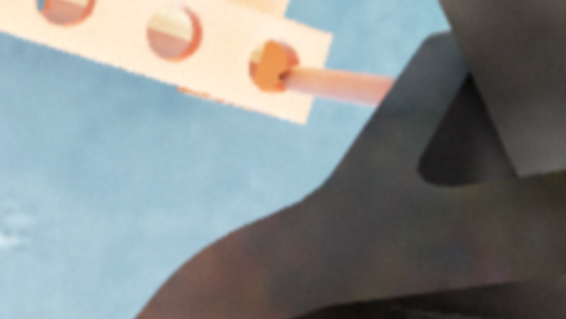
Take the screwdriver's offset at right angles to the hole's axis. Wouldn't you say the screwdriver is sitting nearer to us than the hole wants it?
Yes

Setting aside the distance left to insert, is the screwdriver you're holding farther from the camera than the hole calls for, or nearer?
Nearer

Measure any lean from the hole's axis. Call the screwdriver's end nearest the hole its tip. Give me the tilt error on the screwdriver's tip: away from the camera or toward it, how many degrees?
Away from the camera, 4°

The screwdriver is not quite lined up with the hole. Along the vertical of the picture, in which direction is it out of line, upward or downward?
Downward
